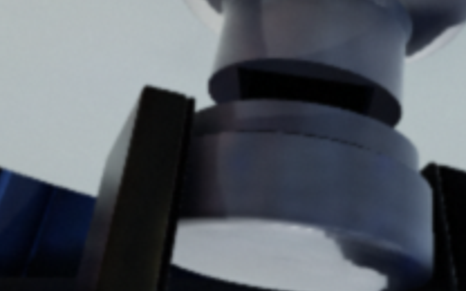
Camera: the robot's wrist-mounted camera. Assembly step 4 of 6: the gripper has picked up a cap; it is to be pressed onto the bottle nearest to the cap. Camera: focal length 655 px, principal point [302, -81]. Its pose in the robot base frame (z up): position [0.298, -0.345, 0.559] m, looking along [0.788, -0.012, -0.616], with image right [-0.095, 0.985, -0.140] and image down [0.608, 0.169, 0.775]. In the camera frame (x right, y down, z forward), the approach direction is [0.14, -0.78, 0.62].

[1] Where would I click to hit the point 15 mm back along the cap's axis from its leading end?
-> [285, 259]
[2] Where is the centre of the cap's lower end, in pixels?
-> [298, 150]
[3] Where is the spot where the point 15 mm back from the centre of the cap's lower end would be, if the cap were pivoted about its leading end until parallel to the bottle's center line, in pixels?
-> [282, 259]
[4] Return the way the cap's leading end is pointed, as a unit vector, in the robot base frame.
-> [0.02, -0.03, -1.00]
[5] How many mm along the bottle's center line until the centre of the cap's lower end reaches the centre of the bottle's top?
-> 8 mm
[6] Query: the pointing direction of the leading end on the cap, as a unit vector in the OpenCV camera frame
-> [0.11, -0.77, 0.63]
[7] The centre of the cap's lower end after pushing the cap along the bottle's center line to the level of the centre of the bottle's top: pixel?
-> [305, 98]
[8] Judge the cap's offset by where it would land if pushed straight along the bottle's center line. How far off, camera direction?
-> 3 mm too close to the camera.
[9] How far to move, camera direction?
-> 3 mm away from the camera.
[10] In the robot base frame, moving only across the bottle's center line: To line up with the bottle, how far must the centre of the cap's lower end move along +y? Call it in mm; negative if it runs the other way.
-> 0
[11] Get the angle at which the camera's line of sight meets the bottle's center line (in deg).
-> 68°
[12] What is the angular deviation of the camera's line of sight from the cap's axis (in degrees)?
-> 70°
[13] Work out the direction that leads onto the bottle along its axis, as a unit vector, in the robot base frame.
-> [0.00, 0.00, -1.00]
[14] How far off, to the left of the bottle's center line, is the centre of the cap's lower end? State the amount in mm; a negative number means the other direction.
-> 0
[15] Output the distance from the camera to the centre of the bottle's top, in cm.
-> 11.1 cm
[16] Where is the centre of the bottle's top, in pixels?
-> [303, 104]
